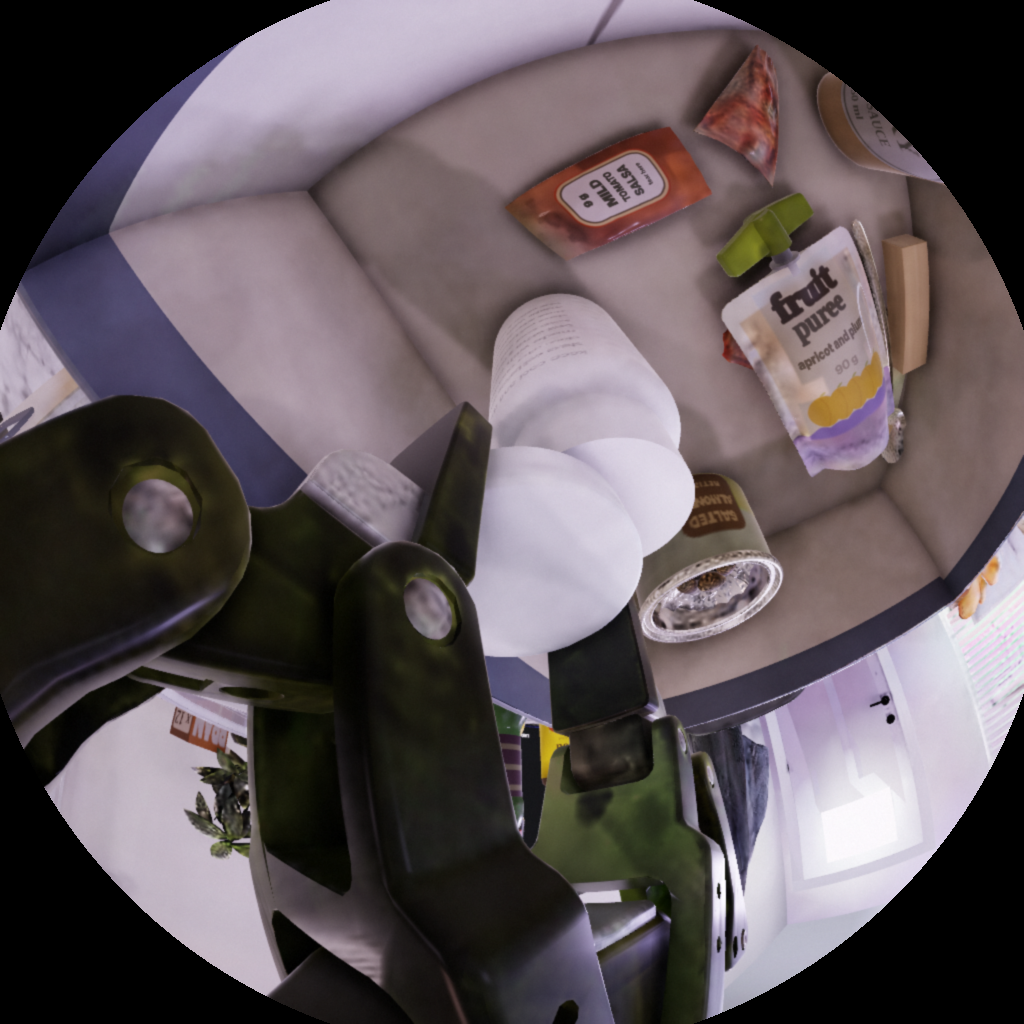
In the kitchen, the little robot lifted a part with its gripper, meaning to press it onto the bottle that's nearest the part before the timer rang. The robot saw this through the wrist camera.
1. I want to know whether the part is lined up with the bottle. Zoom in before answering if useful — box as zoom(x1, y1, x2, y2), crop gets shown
zoom(230, 290, 780, 840)
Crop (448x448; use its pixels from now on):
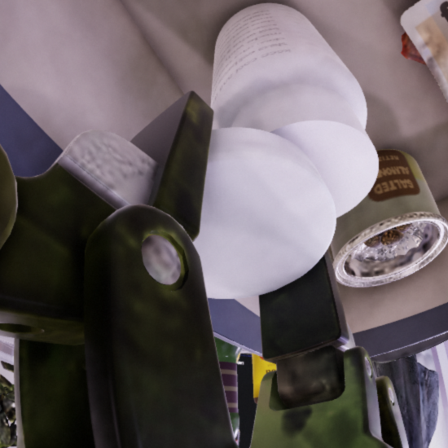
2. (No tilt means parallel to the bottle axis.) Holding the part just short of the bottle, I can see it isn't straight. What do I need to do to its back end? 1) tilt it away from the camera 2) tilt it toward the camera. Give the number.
1
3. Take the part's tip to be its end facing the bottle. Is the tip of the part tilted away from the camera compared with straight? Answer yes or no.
yes
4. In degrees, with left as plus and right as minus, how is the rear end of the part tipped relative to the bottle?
-5°
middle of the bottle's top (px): (306,183)
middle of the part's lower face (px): (232,211)
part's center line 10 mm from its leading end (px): (235,240)
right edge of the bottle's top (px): (378,173)
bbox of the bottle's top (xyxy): [230, 120, 377, 228]
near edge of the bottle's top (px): (305,121)
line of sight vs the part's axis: 42°
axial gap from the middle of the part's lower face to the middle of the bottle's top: 6.7 mm
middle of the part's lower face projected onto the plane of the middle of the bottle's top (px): (231,191)
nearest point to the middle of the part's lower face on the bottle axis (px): (311,203)
